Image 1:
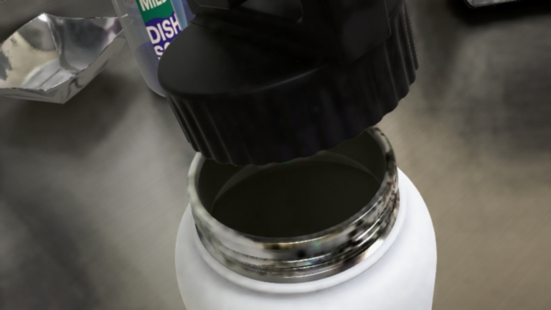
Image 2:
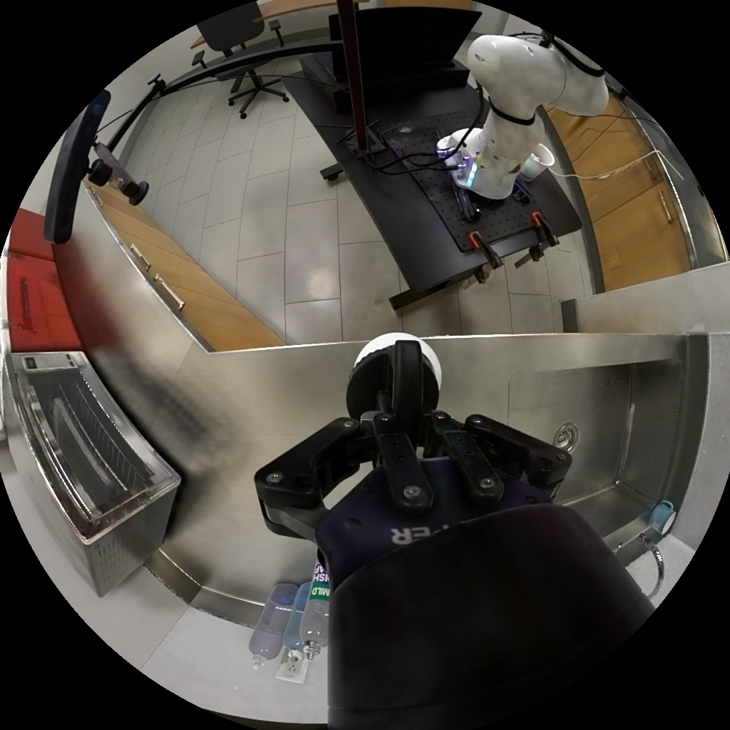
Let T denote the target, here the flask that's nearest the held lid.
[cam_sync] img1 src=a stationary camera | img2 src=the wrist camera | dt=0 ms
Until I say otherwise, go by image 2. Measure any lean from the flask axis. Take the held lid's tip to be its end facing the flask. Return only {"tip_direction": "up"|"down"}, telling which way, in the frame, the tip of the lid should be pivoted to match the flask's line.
{"tip_direction": "down"}
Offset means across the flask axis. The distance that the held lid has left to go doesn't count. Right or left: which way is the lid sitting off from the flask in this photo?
left
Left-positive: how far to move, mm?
-10 mm
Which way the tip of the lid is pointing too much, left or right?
It points too much to the left.
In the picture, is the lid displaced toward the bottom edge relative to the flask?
Yes
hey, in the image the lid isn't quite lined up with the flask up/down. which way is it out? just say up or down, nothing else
down
